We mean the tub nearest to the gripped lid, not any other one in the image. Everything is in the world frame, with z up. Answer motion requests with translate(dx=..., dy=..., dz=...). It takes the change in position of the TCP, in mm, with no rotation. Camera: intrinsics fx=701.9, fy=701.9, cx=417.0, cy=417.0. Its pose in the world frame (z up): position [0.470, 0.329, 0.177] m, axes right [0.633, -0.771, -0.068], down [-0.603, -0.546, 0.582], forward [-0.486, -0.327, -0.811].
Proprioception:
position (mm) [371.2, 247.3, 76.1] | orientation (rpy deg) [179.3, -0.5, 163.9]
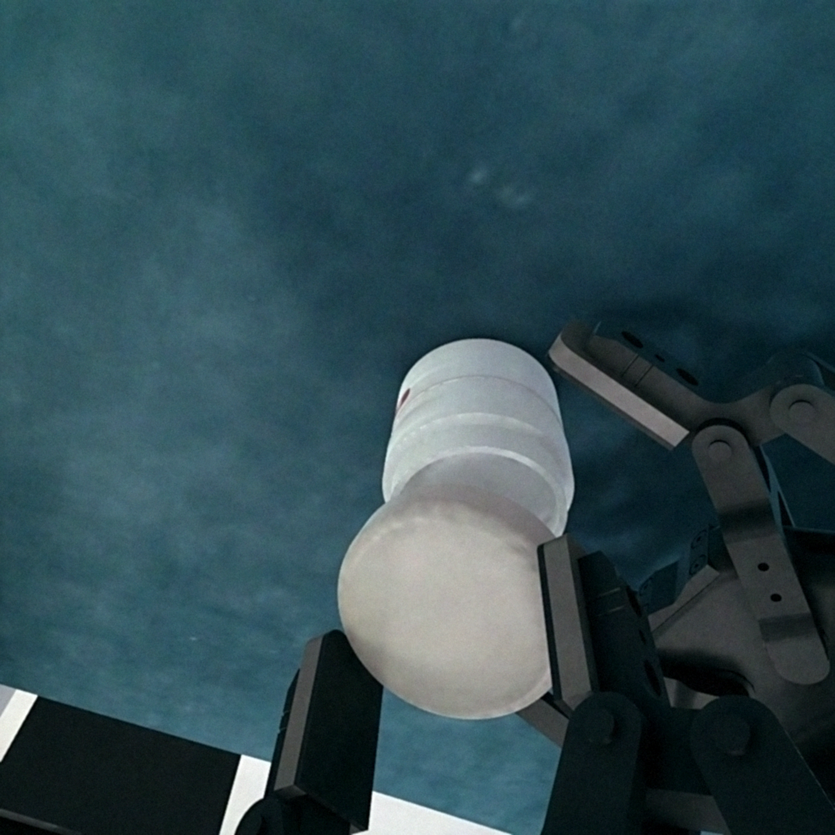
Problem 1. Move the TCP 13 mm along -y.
translate(dx=0.0, dy=-13.0, dz=0.0)

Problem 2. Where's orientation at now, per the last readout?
[179.3, -0.5, 163.9]
